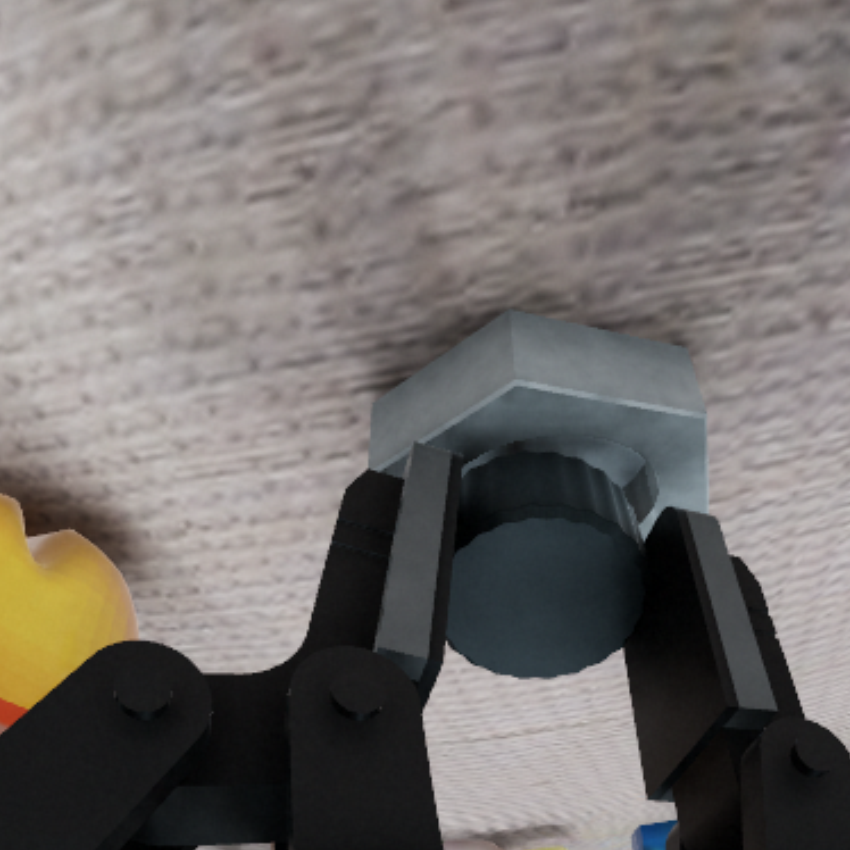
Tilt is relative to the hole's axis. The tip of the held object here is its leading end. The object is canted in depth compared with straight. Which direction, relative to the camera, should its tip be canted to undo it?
Toward the camera
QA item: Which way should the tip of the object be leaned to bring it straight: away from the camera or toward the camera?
The tip should be leaned 24° toward the camera.
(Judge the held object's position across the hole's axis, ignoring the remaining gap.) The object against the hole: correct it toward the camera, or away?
away
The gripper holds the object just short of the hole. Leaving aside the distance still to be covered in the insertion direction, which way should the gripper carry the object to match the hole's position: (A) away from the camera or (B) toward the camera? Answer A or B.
A
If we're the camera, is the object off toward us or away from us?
toward us
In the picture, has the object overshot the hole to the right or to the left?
It has overshot to the left.
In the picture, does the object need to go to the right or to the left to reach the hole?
It needs to go to the right.
